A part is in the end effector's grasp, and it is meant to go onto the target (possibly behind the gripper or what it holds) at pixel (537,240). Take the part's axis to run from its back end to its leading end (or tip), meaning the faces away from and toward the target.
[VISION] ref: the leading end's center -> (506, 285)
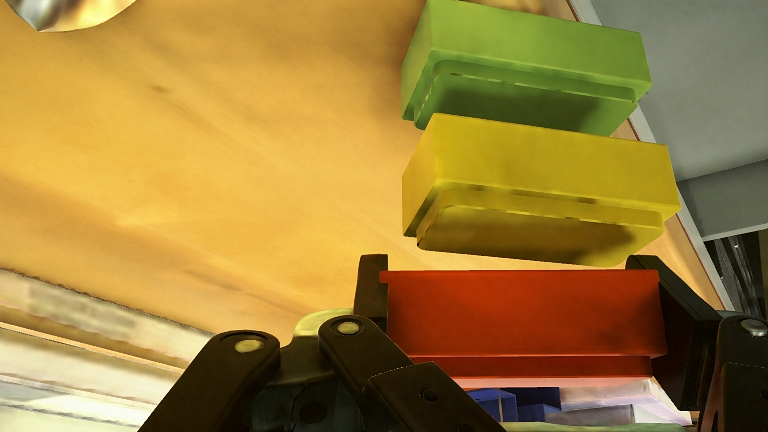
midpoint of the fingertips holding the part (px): (498, 279)
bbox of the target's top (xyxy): [413, 204, 672, 269]
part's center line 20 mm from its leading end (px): (512, 366)
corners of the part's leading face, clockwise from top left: (379, 270), (658, 268), (610, 297), (379, 299)
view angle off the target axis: 66 degrees
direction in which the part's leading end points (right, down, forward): [-0.01, -0.94, 0.33]
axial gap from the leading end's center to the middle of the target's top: 11.4 mm
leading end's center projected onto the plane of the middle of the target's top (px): (502, 244)
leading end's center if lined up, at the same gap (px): (542, 282)

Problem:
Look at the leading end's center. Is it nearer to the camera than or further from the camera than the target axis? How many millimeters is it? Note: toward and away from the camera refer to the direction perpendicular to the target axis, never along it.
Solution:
further, 0.4 mm

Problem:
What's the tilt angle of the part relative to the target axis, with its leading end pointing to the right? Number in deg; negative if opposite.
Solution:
1

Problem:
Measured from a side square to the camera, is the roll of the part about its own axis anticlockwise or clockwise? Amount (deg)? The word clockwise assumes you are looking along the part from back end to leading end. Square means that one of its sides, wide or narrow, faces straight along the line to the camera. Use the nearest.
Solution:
clockwise, 12 degrees

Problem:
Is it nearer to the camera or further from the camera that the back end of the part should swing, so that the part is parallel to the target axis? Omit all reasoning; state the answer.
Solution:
nearer

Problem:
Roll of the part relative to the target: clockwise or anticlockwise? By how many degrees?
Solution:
anticlockwise, 12 degrees

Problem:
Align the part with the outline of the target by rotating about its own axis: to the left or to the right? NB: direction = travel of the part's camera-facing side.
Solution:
right
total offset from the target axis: 9.0 mm
